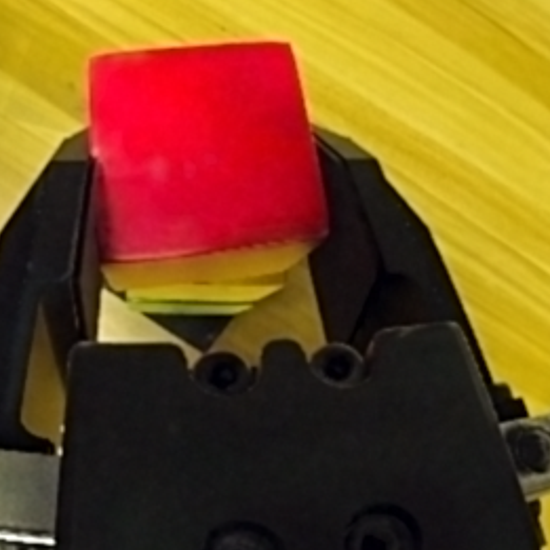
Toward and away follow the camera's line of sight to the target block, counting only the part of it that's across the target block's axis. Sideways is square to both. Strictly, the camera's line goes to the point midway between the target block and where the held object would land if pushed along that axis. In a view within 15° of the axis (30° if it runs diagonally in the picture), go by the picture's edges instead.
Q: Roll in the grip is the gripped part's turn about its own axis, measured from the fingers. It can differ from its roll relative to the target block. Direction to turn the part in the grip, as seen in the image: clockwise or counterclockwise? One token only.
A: clockwise
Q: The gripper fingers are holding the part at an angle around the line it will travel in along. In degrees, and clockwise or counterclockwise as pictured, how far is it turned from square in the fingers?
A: 5 degrees, counterclockwise
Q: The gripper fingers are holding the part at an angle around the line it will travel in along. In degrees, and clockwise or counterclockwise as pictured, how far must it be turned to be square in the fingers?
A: 5 degrees, clockwise
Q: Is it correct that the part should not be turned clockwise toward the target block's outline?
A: No
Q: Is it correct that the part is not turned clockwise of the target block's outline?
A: Yes
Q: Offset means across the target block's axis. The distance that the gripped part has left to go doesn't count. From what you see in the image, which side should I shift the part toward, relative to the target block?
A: The right
